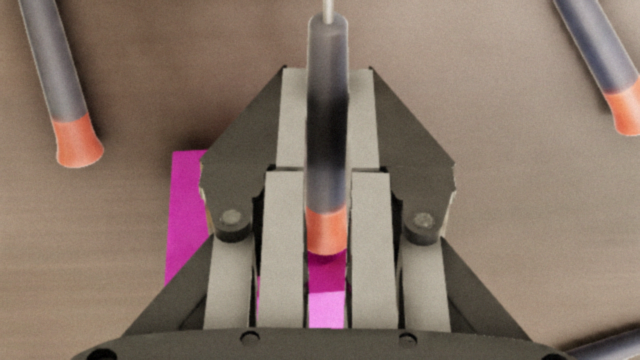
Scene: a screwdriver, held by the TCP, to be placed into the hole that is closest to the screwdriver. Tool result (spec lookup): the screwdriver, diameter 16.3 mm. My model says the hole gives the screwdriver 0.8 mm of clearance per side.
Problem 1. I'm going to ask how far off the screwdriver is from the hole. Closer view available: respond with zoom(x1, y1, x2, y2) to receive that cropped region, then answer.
zoom(200, 0, 490, 290)
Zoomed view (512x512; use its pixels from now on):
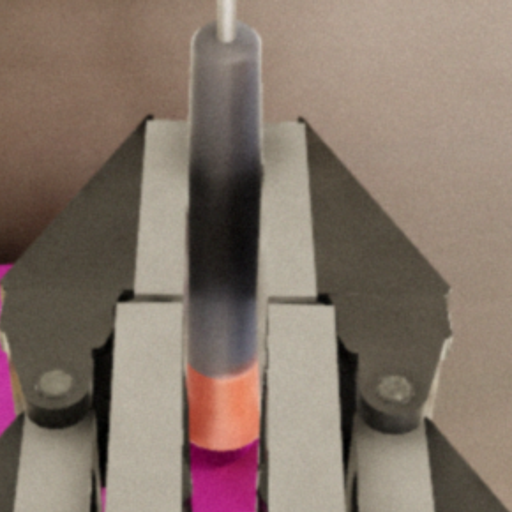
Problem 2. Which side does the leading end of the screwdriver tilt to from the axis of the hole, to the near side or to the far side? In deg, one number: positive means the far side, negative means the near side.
10
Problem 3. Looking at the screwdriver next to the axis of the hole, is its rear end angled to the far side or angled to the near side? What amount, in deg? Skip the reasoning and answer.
10° to the near side
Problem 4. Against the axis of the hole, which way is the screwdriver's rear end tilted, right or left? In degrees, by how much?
1° left
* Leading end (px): (221, 414)
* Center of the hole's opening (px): (201, 432)
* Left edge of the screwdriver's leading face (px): (173, 413)
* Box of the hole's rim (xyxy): [149, 397, 254, 469]
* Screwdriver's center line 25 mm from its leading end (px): (222, 318)
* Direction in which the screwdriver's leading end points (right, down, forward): [0.00, 0.66, 0.75]
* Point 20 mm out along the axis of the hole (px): (203, 344)
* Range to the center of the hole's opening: 23.6 cm
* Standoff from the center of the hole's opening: 3.9 mm
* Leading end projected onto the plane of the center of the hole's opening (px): (221, 431)
